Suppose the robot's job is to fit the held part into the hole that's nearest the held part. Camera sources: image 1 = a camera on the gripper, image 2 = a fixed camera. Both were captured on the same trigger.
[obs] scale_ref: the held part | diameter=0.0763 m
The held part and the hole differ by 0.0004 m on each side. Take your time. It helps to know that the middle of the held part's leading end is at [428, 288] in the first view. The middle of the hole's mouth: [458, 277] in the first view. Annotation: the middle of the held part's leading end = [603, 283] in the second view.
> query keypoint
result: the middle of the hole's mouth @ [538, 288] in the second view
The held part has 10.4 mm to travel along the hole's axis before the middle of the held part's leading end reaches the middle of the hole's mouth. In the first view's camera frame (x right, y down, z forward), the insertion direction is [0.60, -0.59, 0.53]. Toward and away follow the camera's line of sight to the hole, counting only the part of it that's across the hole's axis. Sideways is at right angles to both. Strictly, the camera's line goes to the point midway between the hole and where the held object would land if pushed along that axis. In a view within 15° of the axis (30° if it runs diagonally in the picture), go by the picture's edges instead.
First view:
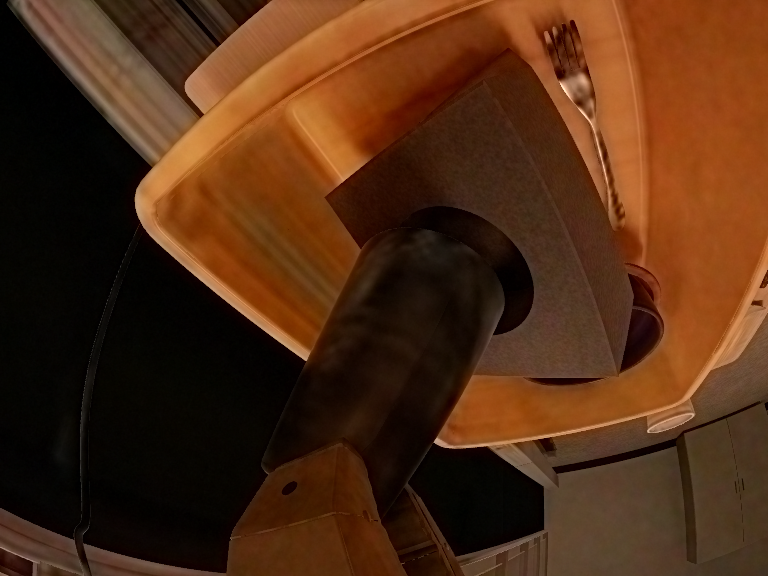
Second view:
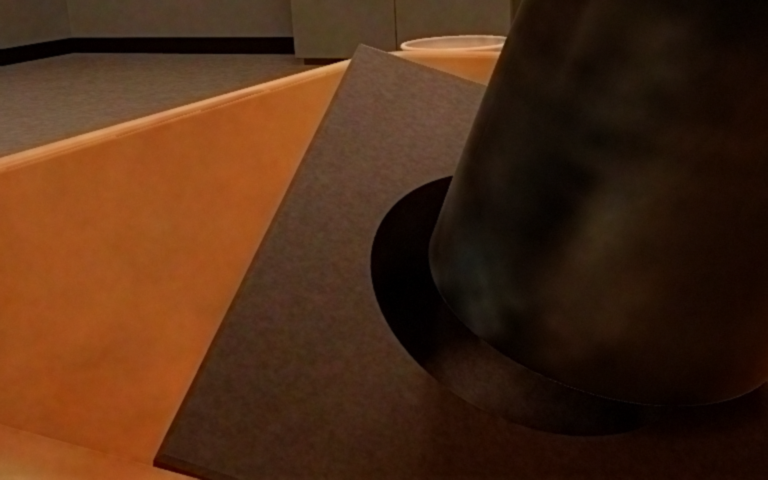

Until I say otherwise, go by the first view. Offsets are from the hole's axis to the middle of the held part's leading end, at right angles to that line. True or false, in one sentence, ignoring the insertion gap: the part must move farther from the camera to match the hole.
False, it must not move farther from the camera.
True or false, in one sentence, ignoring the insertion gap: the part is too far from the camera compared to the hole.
True, it is too far from the camera.
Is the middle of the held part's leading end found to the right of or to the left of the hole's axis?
Left
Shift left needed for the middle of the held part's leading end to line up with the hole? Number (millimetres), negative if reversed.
-7.6
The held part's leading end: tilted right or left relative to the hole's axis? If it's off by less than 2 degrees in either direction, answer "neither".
Left
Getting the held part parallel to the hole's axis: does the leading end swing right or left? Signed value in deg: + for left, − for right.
-13
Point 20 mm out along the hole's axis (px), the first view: [437, 303]
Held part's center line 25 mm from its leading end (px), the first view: [408, 328]
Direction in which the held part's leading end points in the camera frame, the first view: [0.42, -0.71, 0.56]
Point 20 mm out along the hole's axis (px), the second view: [570, 227]
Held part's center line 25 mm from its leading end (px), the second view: [637, 183]
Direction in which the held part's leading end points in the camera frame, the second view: [-0.14, 0.82, 0.55]
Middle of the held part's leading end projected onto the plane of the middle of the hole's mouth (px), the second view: [585, 313]
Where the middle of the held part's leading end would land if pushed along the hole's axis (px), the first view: [438, 276]
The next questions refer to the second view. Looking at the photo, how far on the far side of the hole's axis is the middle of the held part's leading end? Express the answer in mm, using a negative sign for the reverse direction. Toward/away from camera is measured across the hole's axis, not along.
-0.1
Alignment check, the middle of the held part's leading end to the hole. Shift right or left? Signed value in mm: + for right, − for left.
-11.7
